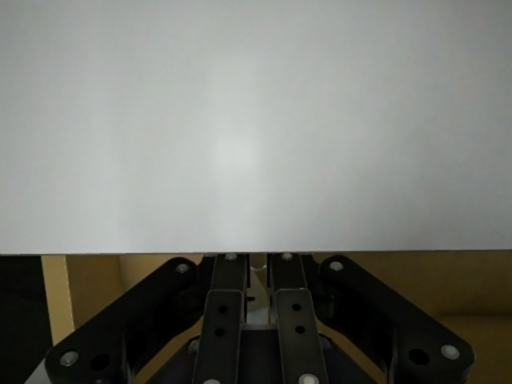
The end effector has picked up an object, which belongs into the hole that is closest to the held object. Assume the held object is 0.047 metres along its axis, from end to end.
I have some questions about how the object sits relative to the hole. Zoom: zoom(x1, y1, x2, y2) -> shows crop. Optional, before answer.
zoom(210, 240, 330, 360)
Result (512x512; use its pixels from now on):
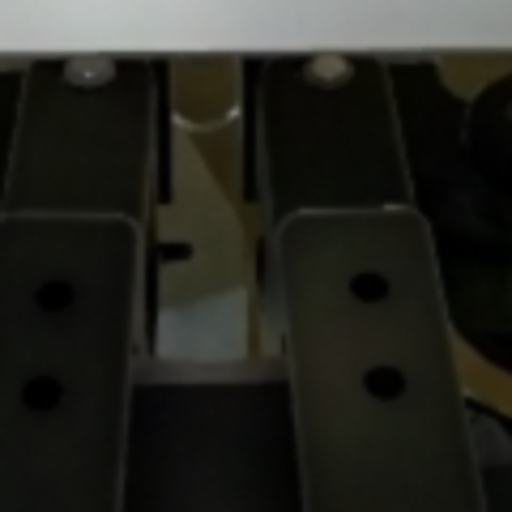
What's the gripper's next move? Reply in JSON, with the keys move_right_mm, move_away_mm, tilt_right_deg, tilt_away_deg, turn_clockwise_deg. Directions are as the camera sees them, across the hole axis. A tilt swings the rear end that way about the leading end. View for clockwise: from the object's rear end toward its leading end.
{"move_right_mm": -9.2, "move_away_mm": 11.2, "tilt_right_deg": 0, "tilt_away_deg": 9, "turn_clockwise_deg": 0}
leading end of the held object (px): (204, 132)
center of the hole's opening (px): (130, 253)
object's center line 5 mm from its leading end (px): (204, 96)
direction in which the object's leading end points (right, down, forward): [0.00, 0.93, 0.38]
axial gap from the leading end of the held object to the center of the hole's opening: 21.7 mm
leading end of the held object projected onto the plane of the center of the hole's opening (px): (203, 296)
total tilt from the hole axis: 9°
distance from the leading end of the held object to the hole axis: 14.5 mm
